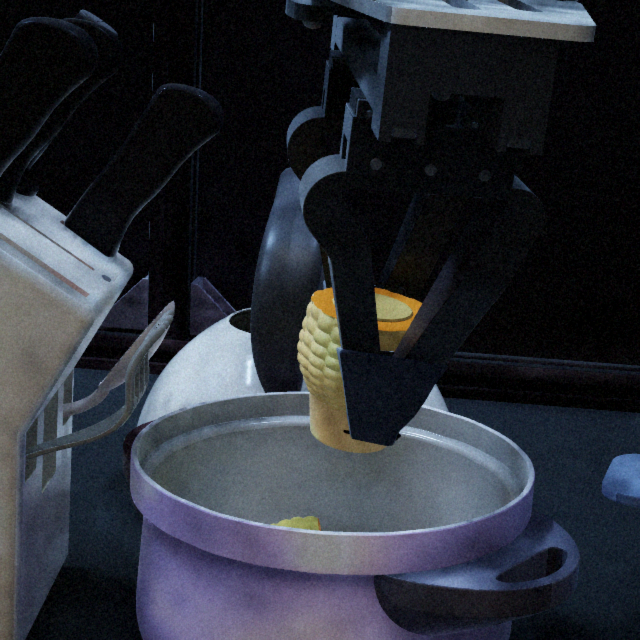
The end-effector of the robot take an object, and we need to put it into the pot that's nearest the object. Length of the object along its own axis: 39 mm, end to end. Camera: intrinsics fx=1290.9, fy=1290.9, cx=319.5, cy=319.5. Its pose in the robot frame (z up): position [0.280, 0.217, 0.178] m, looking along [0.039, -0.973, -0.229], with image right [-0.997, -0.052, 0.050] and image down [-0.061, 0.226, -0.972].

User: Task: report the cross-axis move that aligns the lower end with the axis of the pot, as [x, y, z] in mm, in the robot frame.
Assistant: [4.4, -3.8, 0.0]

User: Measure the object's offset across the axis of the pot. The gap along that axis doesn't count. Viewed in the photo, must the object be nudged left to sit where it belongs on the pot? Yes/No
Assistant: Yes

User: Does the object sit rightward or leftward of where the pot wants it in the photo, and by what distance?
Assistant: Rightward, 4 mm

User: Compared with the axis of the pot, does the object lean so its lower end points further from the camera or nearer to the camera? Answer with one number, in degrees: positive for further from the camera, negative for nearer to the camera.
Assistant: +6

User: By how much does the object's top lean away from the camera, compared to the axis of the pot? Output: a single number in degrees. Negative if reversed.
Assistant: -6

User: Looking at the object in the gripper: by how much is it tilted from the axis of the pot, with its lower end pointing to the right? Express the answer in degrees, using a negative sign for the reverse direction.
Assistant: -6

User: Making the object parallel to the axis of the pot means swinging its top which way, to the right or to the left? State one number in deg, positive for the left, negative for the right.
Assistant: +6

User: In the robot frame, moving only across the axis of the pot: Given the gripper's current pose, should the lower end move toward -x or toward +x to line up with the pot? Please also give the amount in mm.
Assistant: +x, 4 mm

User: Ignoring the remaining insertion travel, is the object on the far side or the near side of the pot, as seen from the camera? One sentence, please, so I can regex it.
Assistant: It is on the near side.

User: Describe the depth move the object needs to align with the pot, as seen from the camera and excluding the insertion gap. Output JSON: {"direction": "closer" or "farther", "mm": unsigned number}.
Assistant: {"direction": "farther", "mm": 4}
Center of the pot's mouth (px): (332, 456)
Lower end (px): (349, 435)
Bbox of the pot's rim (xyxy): [138, 399, 528, 532]
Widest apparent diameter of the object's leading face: 82 px
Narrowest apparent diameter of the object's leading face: 34 px
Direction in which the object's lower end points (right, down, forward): [-0.16, 0.93, 0.34]
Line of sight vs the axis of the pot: 71 degrees
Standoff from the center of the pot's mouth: 8 mm
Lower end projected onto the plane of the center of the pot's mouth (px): (348, 461)
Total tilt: 9 degrees
